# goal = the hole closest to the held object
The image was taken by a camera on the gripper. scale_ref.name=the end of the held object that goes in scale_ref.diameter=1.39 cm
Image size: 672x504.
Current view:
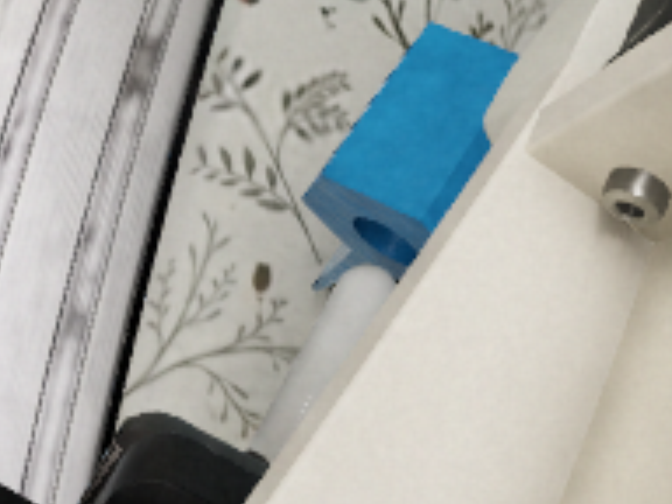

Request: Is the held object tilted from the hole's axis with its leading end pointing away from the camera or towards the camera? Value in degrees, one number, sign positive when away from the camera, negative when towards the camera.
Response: 6
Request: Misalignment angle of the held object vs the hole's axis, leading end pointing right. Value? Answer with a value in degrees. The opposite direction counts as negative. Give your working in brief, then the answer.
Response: Leading end at (380, 269)
30 mm back along its center line: (316, 394)
If it were straight, that would be at (302, 389)
The difference has a component of 14.0 px right
At about 5.03 px/mm, that's 14.0 / 5.03 = 2.8 mm
Its tail end leans asin(2.8 / 30) = 5° that way, so its leading end points left
Final answer: -5
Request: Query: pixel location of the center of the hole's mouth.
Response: (387, 242)
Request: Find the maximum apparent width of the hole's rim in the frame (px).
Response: 82
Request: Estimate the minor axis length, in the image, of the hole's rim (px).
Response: 25
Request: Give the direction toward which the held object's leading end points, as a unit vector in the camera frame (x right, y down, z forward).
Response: [0.43, -0.82, 0.36]
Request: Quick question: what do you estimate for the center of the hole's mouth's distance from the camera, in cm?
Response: 18.9 cm
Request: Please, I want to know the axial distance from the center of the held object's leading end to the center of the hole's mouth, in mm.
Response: 5.1
